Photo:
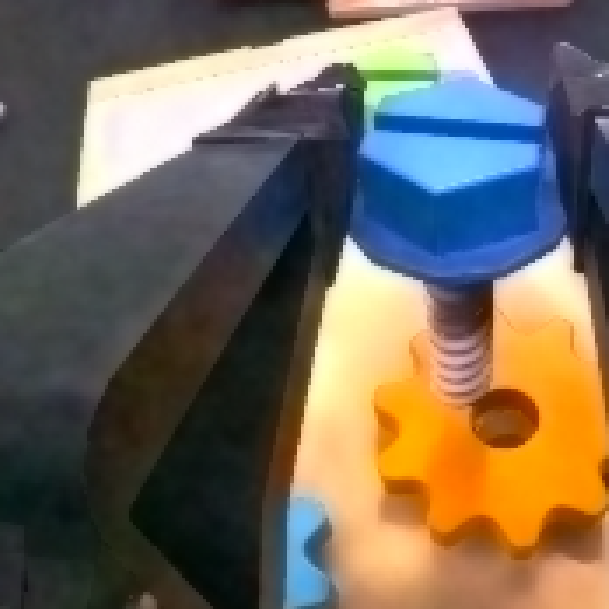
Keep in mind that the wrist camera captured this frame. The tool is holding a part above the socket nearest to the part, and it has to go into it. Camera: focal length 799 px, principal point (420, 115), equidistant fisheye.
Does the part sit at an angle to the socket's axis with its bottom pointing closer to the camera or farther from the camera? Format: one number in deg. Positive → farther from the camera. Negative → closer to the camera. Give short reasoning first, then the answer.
If it were straight, the part would be seen about 28° from end-on
It's seen about 36° from end-on
Its back end leans 36 - 28 = 8° farther from the camera, so its bottom points closer to the camera
Answer: -8

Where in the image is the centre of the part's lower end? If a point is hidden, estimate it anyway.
(461, 384)

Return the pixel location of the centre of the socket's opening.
(504, 417)

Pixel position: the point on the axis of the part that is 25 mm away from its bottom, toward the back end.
(459, 295)

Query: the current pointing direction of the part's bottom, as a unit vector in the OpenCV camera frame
[0.05, 0.82, 0.57]

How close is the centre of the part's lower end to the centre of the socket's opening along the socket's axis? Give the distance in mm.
11.0 mm

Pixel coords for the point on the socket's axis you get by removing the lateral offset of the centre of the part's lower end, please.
(506, 392)

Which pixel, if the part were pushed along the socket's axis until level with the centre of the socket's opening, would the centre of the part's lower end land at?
(462, 410)
